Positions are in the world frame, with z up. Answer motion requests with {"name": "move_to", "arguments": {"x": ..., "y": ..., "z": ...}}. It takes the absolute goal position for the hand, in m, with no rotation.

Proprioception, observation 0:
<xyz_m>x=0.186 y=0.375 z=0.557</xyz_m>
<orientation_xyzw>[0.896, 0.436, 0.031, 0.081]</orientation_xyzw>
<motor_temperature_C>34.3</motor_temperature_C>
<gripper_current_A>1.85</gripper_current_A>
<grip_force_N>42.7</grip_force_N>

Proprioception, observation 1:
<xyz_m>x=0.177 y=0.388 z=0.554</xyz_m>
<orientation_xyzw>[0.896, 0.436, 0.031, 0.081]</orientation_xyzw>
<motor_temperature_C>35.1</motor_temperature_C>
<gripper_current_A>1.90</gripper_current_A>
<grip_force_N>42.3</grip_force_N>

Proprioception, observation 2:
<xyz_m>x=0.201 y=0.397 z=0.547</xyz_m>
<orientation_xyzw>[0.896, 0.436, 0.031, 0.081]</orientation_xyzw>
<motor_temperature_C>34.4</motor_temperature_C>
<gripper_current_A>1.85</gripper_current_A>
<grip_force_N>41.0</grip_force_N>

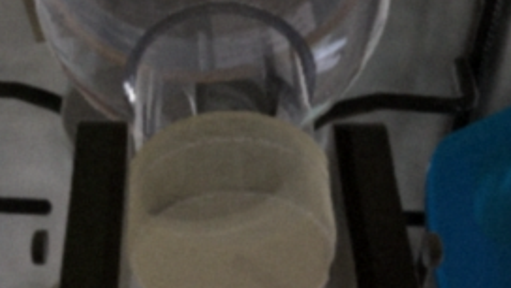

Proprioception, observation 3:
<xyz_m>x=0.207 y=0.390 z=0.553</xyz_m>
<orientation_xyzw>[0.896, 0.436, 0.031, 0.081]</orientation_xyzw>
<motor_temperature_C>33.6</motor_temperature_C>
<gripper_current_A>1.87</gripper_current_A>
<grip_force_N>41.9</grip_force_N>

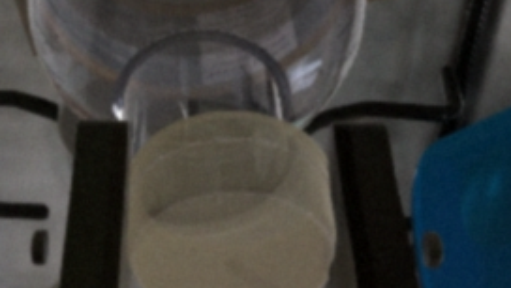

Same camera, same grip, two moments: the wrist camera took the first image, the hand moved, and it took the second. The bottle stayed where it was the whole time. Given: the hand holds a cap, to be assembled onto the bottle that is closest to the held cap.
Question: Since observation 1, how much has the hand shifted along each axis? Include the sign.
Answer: x=0.030 y=0.002 z=-0.001
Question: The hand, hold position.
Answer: {"name": "move_to", "arguments": {"x": 0.207, "y": 0.390, "z": 0.553}}
